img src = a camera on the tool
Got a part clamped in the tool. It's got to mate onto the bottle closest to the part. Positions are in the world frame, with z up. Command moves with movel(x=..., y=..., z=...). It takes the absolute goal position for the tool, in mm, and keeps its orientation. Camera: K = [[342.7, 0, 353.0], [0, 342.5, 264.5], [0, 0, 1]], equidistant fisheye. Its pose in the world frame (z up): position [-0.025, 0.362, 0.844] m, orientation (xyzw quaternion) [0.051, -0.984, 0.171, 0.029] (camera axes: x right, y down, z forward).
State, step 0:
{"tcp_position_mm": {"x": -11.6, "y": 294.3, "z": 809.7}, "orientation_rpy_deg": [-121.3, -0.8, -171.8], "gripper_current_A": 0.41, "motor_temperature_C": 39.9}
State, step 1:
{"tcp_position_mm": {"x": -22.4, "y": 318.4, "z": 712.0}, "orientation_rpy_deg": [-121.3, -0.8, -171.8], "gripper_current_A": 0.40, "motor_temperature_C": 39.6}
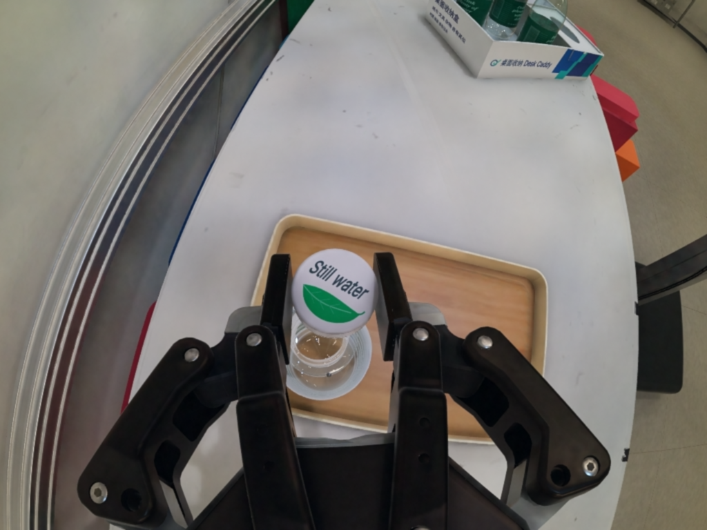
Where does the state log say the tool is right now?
{"x": -22.4, "y": 318.4, "z": 712.0}
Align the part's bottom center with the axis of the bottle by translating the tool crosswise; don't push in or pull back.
movel(x=-17.4, y=332.7, z=712.0)
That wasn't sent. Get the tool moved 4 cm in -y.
movel(x=-22.4, y=278.4, z=712.0)
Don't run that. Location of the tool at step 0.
{"x": -11.6, "y": 294.3, "z": 809.7}
